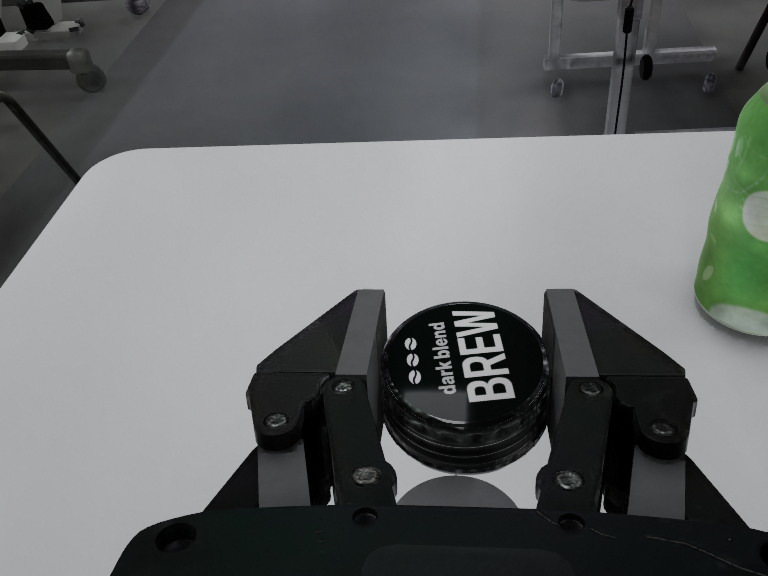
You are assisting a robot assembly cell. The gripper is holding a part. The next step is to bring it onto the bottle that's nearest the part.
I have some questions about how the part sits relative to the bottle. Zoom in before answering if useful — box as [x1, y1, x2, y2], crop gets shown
[210, 176, 610, 576]
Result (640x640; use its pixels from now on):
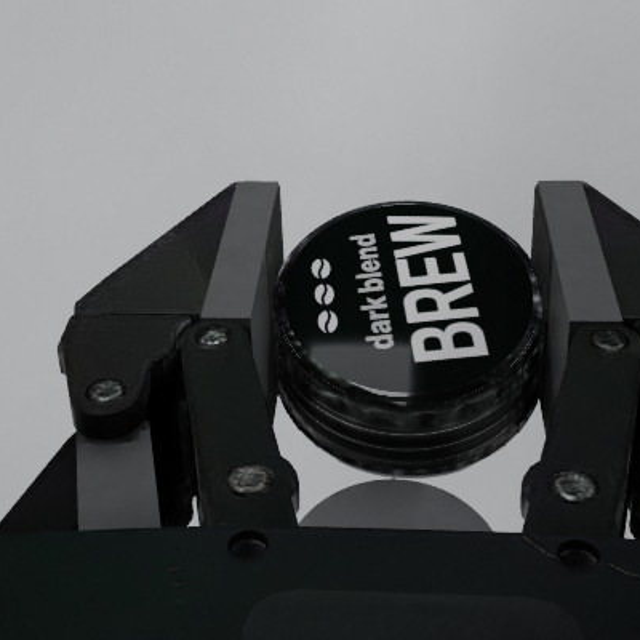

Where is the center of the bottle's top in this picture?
(392, 575)

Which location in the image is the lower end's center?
(407, 370)

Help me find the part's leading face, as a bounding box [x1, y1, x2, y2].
[277, 274, 539, 484]

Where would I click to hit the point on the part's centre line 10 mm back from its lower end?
(406, 327)

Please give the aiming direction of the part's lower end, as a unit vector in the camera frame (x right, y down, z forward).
[0.08, 0.72, 0.69]

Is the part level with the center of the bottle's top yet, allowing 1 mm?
no

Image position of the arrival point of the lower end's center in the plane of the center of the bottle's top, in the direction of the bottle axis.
(410, 464)

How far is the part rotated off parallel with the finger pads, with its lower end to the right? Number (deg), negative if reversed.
0.3

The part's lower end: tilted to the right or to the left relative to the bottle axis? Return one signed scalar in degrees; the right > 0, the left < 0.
-0.8

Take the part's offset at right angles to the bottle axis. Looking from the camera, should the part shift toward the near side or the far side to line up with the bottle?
Near side

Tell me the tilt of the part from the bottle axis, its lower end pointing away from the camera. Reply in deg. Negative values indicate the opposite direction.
2.9
